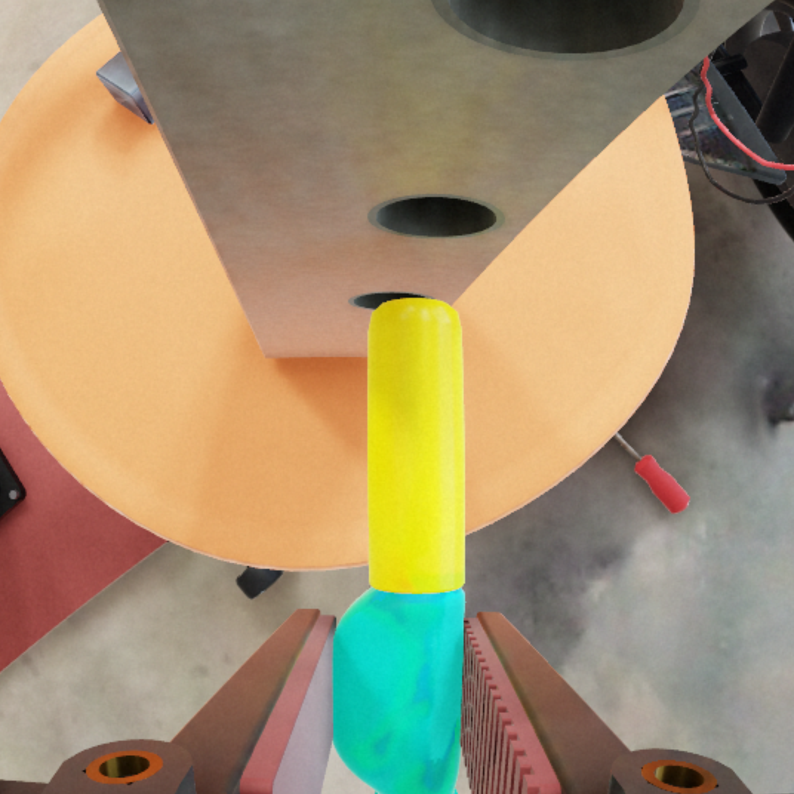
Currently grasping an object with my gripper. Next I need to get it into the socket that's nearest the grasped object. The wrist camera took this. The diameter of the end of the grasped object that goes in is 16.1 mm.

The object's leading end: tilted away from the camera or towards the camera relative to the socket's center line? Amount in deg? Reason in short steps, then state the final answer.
Leading end at (414, 301)
50 mm back along its center line: (416, 589)
If it were straight, that would be at (411, 590)
The difference has a component of 0.7 px away from the camera
At about 1.03 px/mm, that's 0.7 / 1.03 = 0.7 mm
Its rear end leans asin(0.7 / 50) = 1° that way, so its leading end points towards the camera
Answer: Towards, 1°
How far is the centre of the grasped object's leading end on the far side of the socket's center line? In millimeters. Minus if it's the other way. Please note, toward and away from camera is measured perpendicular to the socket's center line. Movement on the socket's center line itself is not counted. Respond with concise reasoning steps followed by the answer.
Leading end at (414, 301), socket at (436, 218)
Gap along the axis ≈ 13.0 mm
Pushed straight in, it lands at (414, 231)
Its miss has a component of 13.8 px away from the camera
Scale that way ≈ 1.95 px/mm
Offset = 13.8 / 1.95 = 7.1 mm
Answer: +7.1
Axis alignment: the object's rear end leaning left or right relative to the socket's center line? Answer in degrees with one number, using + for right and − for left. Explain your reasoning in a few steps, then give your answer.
Leading end at (414, 301)
50 mm back along its center line: (416, 589)
If it were straight, that would be at (411, 590)
The difference has a component of 5.2 px right
At about 5.77 px/mm, that's 5.2 / 5.77 = 0.9 mm
Its rear end leans asin(0.9 / 50) = 1° that way, so its leading end points left
Answer: +1
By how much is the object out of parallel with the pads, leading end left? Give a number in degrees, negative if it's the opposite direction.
+1
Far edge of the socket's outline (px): (435, 236)
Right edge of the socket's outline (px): (496, 220)
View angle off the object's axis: 77°
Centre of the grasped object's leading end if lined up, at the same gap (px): (436, 291)
